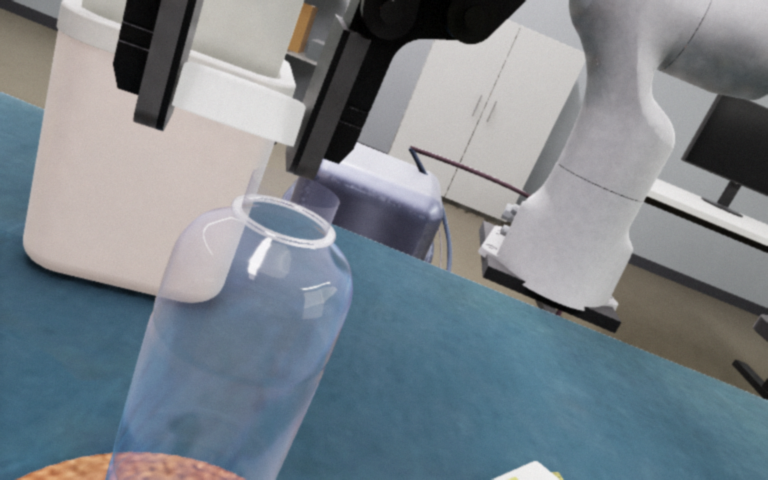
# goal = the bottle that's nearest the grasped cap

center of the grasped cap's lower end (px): (233, 125)
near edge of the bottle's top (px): (282, 238)
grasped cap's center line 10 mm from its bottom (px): (246, 87)
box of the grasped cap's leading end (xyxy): [169, 104, 294, 147]
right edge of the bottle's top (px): (337, 235)
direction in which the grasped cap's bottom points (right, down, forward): [-0.33, 0.94, 0.12]
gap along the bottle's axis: 22.5 mm
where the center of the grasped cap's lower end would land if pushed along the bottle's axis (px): (208, 206)
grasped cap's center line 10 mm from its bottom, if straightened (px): (245, 87)

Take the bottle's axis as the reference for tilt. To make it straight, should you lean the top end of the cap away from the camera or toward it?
toward

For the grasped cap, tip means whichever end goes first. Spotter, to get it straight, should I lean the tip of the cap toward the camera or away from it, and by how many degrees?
Away from the camera, 12°

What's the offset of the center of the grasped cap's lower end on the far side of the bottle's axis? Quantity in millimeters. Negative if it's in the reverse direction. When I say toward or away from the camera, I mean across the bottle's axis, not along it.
-9.9

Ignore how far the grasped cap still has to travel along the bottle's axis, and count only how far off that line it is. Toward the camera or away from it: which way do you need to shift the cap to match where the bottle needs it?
Away

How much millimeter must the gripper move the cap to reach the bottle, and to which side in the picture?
20.3 mm to the right

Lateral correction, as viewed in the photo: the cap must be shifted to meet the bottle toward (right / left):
Right
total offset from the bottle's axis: 22.6 mm
